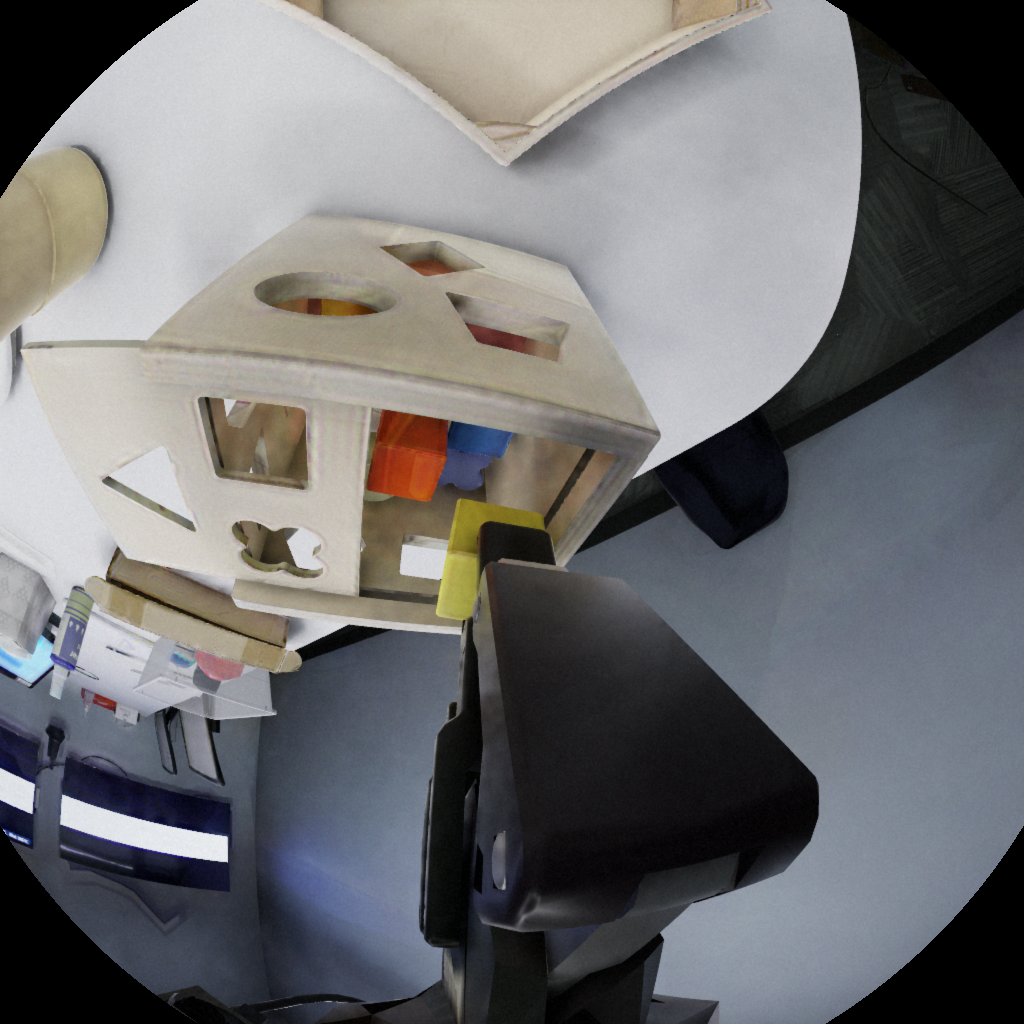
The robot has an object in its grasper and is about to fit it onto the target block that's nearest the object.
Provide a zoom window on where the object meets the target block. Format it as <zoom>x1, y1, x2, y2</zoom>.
<zoom>380, 380, 660, 660</zoom>
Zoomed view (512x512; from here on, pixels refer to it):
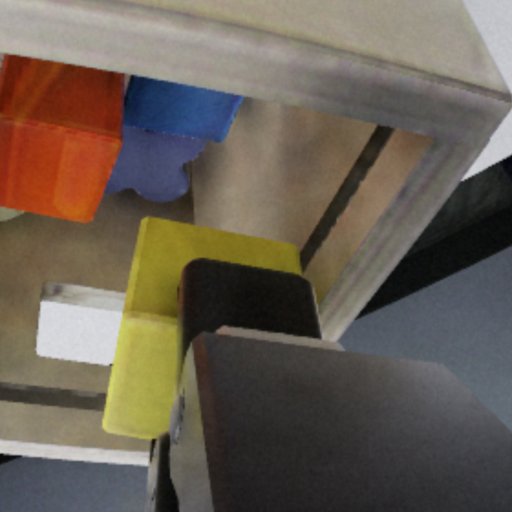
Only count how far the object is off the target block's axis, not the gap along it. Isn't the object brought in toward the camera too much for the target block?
Yes
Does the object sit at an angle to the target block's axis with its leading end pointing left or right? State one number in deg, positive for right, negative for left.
5
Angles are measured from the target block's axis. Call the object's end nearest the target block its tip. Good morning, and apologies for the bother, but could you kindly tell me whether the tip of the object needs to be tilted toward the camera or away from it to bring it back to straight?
Toward
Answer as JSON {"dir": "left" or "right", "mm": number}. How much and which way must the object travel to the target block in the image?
{"dir": "left", "mm": 2}
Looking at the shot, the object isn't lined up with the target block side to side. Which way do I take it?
Left
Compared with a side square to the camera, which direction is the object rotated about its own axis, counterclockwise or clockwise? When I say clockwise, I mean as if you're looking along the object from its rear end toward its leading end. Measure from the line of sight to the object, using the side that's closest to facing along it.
clockwise
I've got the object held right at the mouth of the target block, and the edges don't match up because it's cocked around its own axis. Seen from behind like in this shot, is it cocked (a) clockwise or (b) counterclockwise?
b
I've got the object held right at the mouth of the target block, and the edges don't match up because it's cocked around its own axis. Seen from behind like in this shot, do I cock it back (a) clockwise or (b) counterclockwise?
a
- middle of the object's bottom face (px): (205, 289)
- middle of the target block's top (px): (185, 94)
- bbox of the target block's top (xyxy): [114, 37, 262, 146]
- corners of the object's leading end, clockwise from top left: (142, 211), (300, 243), (259, 356), (119, 331)
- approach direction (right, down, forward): [-0.09, -0.78, 0.61]
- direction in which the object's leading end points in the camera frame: [0.00, -0.58, 0.81]
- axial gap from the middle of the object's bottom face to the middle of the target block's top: 6.0 cm
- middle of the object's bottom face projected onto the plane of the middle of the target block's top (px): (192, 90)
